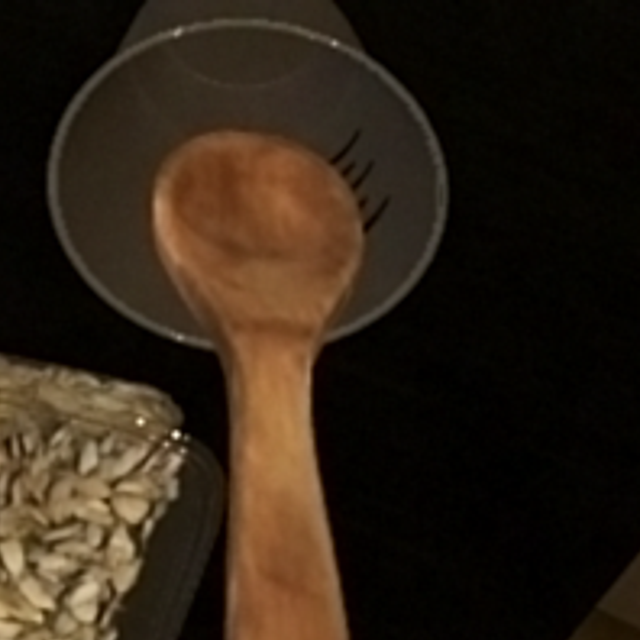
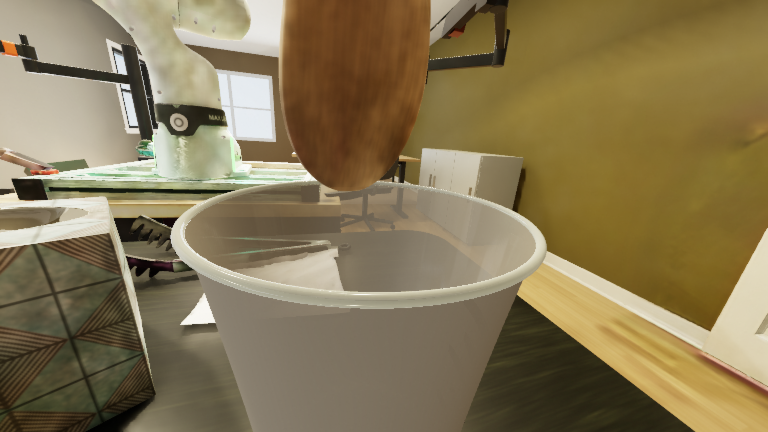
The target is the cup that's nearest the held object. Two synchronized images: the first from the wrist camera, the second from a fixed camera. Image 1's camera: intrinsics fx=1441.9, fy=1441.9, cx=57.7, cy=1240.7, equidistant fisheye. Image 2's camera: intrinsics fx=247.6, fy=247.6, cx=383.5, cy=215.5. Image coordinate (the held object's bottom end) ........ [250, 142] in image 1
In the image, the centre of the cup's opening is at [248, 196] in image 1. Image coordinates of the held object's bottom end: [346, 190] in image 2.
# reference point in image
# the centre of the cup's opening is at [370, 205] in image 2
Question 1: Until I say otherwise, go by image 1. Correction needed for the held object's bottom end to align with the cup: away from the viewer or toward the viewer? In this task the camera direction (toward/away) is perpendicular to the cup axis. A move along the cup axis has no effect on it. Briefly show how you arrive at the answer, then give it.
Image 1: leading end at [250, 142], cup at [248, 196]
Image 2: leading end at [346, 190], cup at [370, 205]
Let g be the gap along the axis, d the offset away from image 1's camera, and s the offset to the right in image 1
s ≈ 1.2 mm
In image 1 it looks -14.2 mm out along the axis: 0.39 g + 0.92 d = -14.2
In image 2 it looks 5.1 mm out along the axis: 0.97 g - 0.2 d + 0.16 s = 5.1
Solving: g = 1.7 mm, d = -16.2 mm
Answer: Away
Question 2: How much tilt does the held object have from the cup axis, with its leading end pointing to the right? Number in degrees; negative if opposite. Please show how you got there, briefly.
Leading end at [250, 142]
50 mm back along its center line: [259, 231]
If it were straight, that would be at [254, 219]
The difference has a component of 4.6 px to the right
At about 4.66 px/mm, that's 4.6 / 4.66 = 1.0 mm
Its tail end leans asin(1.0 / 50) = 1° that way, so its leading end points to the left
Answer: -1
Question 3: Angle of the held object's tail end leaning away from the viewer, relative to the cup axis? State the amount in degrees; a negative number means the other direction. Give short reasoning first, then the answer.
If it were straight, the held object would be seen about 21° from end-on
It's seen about 25° from end-on
Its tail end leans 25 - 21 = 4° away from the viewer, so its leading end points toward the viewer
Answer: 4
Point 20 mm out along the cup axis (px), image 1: [249, 226]
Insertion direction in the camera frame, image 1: [0.09, -0.90, 0.42]
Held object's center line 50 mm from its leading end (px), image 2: [358, 30]
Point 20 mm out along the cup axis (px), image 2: [373, 140]
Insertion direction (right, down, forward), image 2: [-0.06, 0.95, 0.30]
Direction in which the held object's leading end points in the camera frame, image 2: [-0.12, 0.94, 0.33]
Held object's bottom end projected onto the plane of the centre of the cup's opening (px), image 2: [346, 194]
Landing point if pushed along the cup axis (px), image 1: [250, 139]
